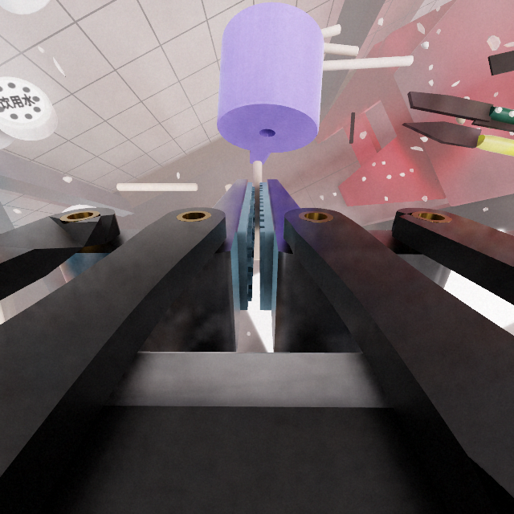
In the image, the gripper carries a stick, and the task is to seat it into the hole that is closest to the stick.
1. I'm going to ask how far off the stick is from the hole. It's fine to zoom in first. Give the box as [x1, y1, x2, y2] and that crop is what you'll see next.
[180, 120, 300, 240]
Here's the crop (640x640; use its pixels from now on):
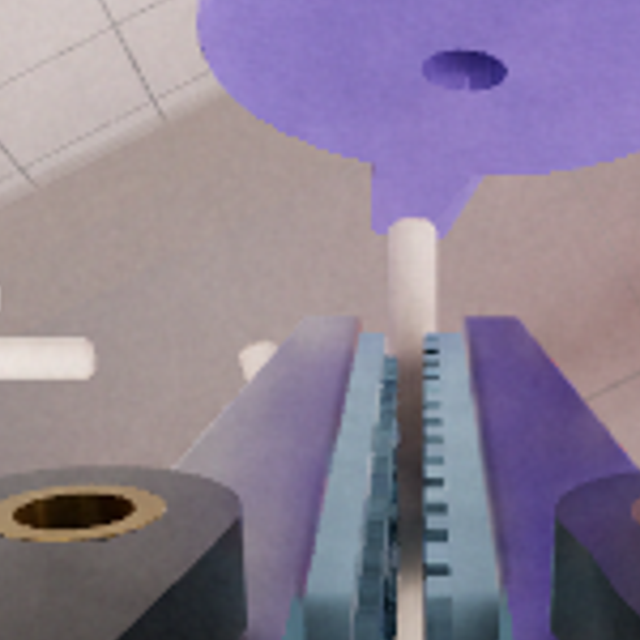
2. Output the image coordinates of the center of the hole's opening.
x=464, y=71
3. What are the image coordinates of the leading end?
x=412, y=224
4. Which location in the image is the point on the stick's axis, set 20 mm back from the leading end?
x=411, y=451
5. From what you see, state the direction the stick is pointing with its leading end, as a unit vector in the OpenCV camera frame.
[0.00, -1.00, 0.01]
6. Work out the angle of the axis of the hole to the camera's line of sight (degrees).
65°
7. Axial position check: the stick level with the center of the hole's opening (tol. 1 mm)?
no
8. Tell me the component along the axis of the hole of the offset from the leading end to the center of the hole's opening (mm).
8.7 mm
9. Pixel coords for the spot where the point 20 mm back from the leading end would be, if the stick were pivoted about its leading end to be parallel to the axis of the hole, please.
x=398, y=451
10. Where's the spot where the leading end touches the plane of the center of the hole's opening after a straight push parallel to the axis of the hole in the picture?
x=418, y=125
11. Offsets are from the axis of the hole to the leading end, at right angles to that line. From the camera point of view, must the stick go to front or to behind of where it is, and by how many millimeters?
To front, 10.4 mm
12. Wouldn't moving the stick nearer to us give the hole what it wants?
Yes
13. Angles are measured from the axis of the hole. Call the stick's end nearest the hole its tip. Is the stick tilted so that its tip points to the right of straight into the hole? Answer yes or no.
no
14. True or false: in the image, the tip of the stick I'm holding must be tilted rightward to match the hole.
True
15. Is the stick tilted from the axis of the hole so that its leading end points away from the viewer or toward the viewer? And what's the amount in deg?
away, 2°
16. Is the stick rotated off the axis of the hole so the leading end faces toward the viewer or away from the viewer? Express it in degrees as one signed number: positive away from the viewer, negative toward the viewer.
+2
